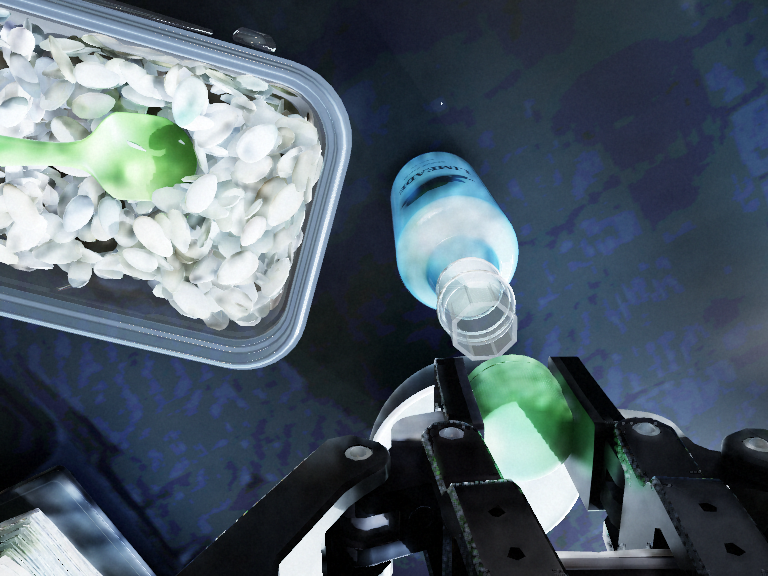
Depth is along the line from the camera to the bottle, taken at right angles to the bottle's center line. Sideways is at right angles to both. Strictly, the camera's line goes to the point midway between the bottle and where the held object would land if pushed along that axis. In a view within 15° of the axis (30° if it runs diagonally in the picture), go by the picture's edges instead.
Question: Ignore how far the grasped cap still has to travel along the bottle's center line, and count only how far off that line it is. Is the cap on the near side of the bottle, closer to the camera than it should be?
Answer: No
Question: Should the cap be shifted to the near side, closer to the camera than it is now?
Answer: Yes
